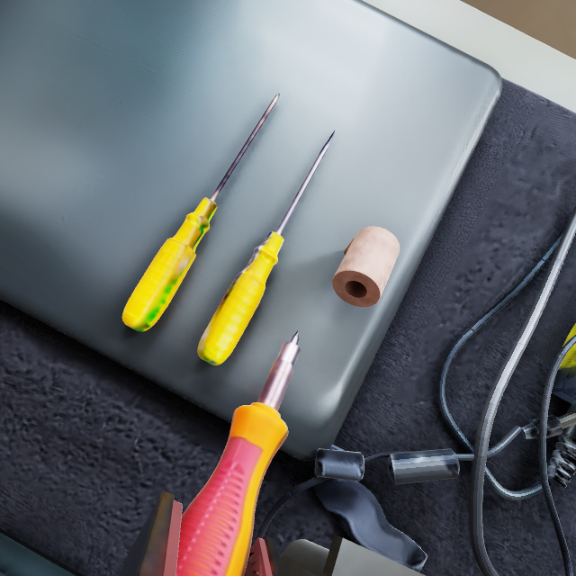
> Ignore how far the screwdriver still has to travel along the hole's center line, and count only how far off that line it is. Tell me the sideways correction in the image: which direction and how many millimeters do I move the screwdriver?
Right, 12.8 mm
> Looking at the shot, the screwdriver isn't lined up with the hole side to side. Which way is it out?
Left
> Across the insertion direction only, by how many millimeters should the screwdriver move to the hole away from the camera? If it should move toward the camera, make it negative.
-7.2 mm
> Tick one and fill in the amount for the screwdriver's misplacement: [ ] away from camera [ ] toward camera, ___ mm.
Away from camera, 7.2 mm
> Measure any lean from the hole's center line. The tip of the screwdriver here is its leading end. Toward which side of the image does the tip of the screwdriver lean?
Left
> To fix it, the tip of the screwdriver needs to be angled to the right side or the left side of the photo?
It needs to be angled to the right side.
